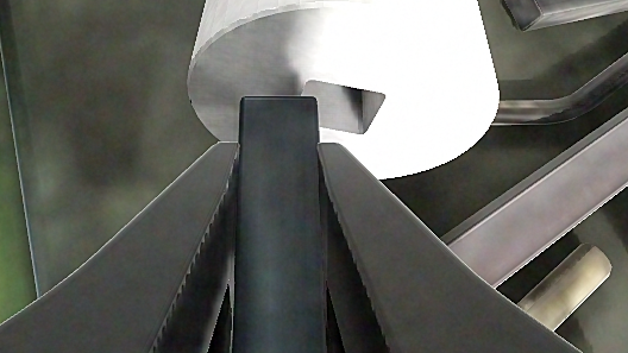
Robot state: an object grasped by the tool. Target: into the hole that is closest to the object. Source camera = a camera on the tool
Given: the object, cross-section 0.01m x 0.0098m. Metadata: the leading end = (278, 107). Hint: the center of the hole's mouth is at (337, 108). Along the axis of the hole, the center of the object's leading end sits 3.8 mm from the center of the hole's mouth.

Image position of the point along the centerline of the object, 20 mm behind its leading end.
(279, 288)
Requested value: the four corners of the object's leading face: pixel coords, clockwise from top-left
(239, 93), (318, 93), (314, 119), (243, 119)
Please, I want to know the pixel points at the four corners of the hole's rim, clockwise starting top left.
(307, 78), (388, 93), (364, 135), (290, 121)
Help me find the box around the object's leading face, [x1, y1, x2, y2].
[239, 93, 318, 119]
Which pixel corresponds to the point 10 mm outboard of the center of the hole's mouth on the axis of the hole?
(336, 178)
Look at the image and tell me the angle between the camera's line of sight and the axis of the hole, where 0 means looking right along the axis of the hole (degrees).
58 deg
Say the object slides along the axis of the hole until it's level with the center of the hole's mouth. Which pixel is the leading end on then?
(281, 82)
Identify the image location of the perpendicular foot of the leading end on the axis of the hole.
(337, 133)
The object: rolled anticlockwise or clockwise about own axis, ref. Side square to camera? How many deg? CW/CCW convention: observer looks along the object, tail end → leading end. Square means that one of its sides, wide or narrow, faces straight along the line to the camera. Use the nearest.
0 deg
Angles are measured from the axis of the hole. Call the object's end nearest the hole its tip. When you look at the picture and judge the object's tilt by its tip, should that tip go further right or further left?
The tip should go further right.
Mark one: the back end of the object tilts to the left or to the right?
right
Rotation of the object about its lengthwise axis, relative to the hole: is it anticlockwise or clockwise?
anticlockwise
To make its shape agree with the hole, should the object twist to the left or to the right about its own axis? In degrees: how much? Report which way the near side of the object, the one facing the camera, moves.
right, 10 deg
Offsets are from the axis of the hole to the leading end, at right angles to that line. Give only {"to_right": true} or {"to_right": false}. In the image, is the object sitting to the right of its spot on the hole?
{"to_right": false}
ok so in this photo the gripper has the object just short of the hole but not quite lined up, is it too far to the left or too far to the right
too far to the left
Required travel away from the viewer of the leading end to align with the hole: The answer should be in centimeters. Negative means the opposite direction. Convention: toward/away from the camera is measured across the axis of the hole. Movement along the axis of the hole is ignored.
+0.5
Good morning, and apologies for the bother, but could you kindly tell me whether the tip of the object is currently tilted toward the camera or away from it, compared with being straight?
Toward
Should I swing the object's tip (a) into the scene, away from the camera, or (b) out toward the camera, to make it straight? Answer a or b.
a
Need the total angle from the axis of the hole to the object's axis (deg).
14 deg
